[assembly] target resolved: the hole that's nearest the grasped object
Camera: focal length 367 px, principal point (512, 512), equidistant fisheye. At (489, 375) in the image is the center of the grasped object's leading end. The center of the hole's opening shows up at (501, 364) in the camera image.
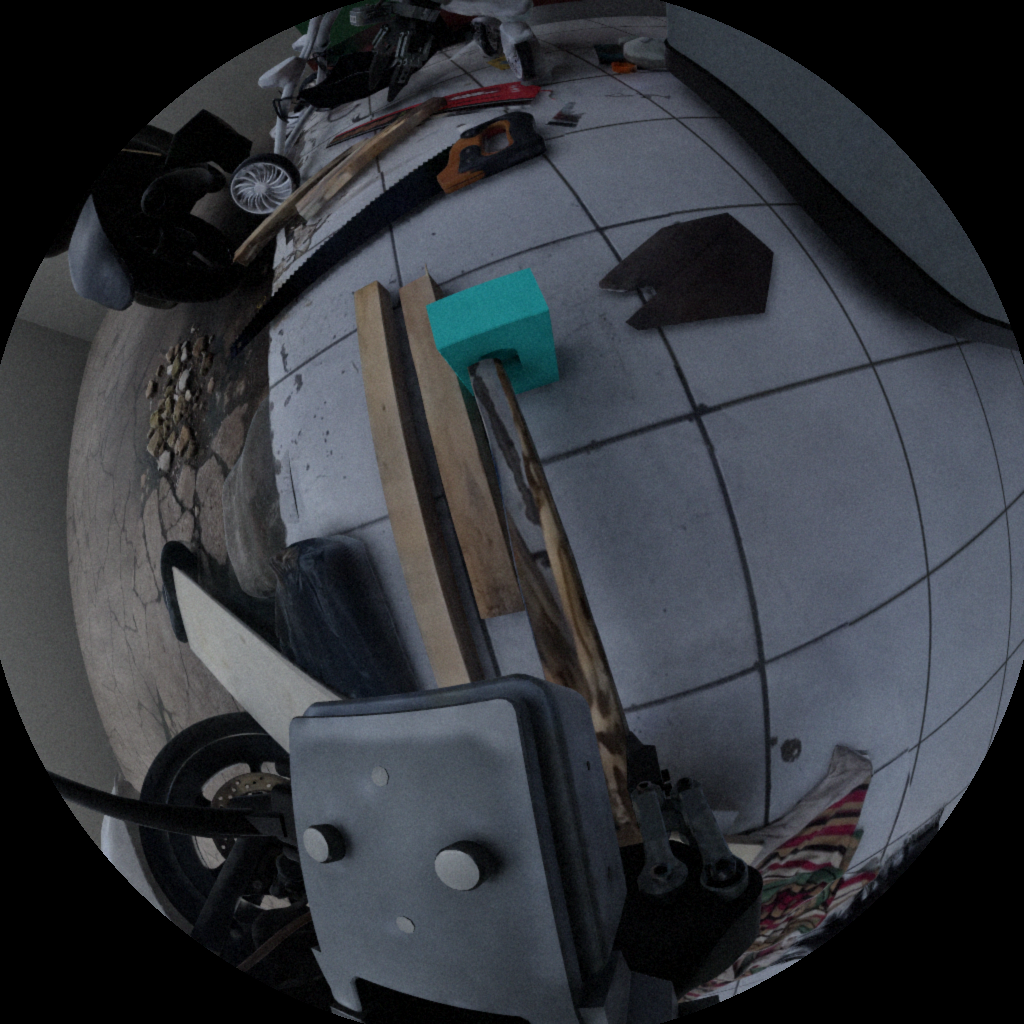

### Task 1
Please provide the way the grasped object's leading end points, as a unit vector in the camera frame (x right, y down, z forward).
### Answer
[-0.27, -0.91, 0.31]
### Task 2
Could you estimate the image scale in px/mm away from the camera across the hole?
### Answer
0.8
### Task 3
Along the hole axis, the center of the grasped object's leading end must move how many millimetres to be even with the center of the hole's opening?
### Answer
5 mm
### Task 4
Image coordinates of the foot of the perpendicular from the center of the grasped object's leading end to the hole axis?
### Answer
(503, 370)
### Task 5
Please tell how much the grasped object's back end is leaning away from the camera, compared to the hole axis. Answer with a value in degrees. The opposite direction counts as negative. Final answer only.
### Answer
-11.2
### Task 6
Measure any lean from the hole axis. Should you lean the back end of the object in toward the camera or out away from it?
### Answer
away
